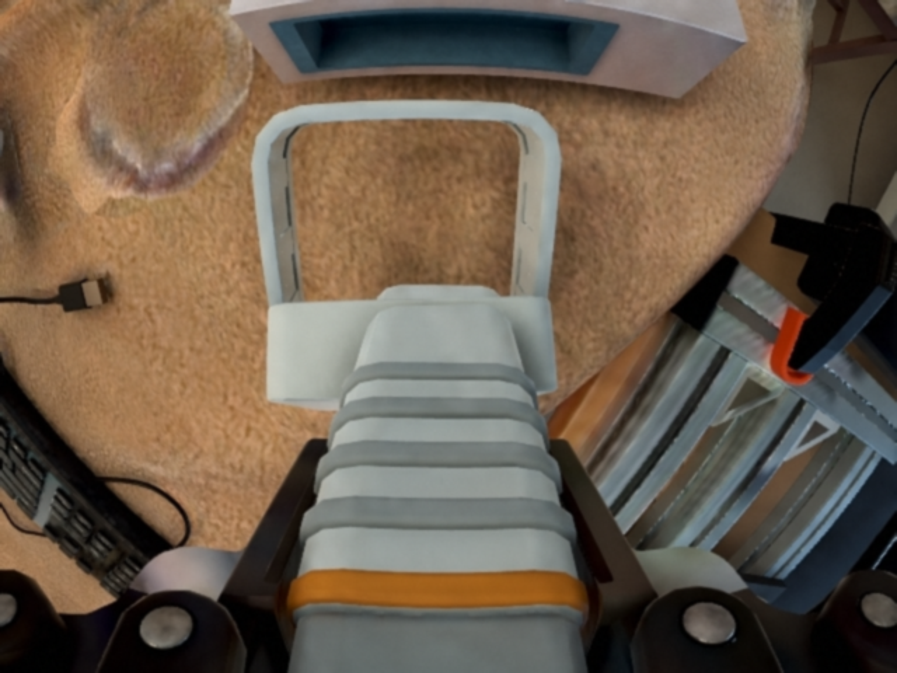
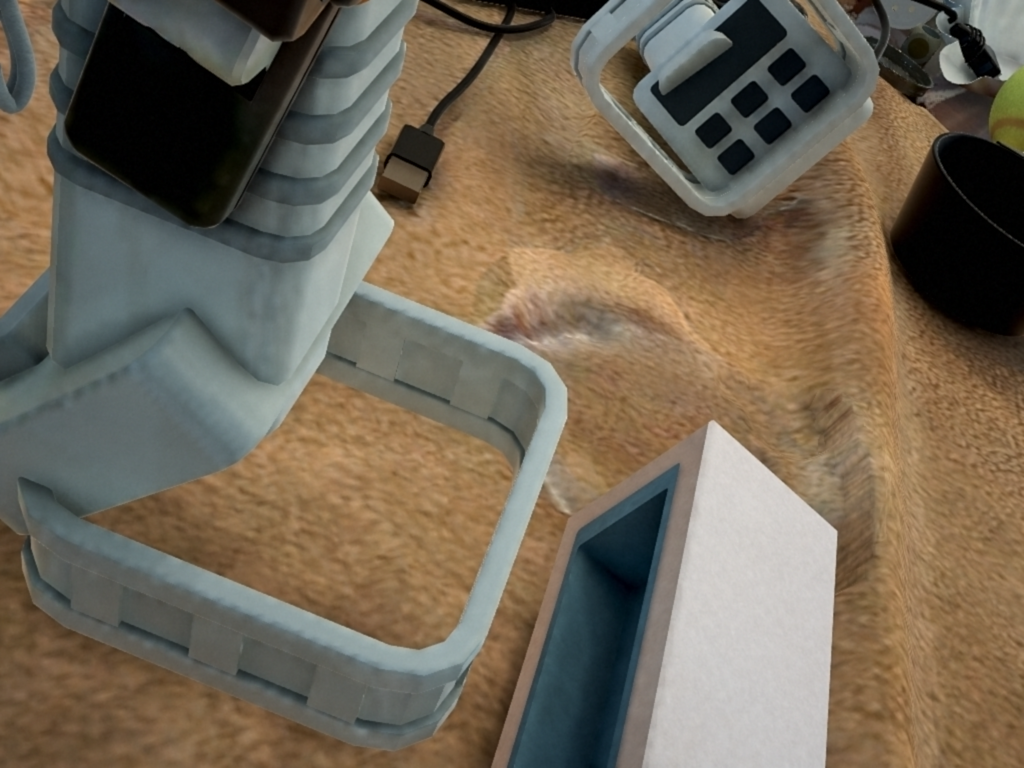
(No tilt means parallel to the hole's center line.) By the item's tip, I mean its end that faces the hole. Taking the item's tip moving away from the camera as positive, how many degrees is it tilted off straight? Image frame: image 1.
-24°
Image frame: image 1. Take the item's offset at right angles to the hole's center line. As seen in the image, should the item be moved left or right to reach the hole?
Right
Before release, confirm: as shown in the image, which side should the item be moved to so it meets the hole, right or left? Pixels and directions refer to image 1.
Right
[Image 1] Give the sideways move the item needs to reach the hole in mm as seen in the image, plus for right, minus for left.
+9 mm
